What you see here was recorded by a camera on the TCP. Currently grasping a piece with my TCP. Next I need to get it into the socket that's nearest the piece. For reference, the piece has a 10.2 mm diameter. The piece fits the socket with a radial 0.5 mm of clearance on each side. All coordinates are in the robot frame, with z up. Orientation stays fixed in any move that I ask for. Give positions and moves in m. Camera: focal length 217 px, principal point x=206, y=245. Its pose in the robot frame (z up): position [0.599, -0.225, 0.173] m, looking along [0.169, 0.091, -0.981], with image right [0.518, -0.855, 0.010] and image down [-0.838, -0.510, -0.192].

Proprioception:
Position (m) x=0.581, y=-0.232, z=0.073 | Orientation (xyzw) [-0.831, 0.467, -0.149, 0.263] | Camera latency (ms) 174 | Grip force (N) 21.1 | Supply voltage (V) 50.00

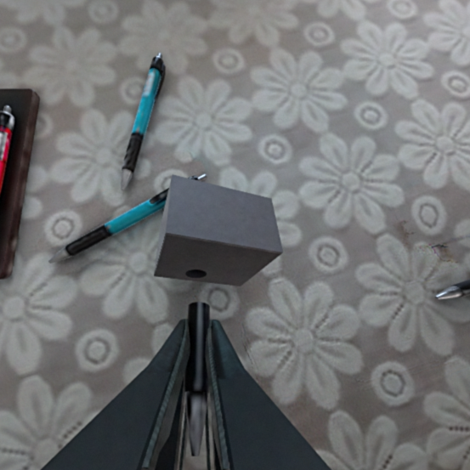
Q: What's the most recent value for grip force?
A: 21.1 N
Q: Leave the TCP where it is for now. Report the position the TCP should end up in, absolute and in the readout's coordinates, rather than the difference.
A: x=0.581, y=-0.232, z=0.073
